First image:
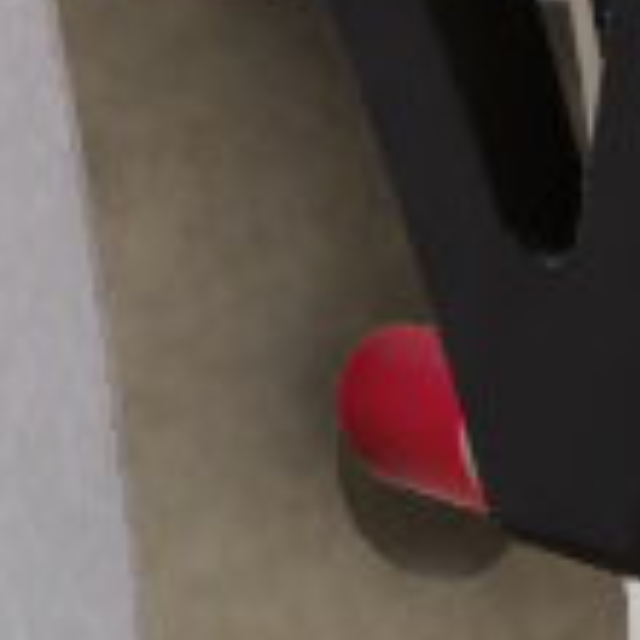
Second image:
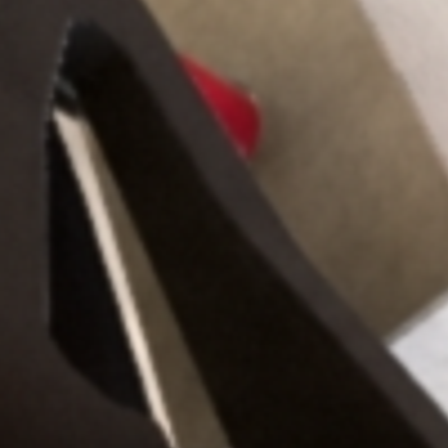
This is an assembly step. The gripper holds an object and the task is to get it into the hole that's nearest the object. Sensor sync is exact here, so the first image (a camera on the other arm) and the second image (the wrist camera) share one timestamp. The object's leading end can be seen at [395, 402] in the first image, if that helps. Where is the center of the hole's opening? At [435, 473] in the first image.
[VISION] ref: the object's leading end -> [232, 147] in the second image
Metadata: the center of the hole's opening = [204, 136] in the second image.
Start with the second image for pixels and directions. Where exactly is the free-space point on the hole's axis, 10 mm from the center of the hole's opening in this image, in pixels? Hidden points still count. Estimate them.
[137, 99]
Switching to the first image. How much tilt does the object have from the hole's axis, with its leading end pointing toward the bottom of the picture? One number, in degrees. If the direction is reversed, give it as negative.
-5
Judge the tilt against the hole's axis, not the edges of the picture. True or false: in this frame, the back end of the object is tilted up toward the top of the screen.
False
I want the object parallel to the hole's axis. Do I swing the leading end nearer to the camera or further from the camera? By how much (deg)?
2° further
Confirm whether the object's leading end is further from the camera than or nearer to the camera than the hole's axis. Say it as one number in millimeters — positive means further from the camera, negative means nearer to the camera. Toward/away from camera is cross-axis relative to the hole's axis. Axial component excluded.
-3.2
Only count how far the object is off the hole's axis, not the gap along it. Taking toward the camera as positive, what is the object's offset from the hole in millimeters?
3.2 mm
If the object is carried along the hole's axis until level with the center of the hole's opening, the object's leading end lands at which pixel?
[388, 402]
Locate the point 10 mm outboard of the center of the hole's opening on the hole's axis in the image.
[523, 485]
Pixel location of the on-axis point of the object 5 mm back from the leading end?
[441, 413]
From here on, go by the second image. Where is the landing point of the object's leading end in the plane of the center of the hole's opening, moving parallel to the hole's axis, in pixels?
[237, 151]
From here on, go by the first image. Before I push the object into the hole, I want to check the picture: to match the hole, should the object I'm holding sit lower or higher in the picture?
lower
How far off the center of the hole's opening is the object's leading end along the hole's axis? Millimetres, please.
0.9 mm
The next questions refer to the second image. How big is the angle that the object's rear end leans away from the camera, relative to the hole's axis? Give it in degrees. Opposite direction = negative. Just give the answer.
6
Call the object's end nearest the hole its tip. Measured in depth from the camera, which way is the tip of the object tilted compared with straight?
Toward the camera
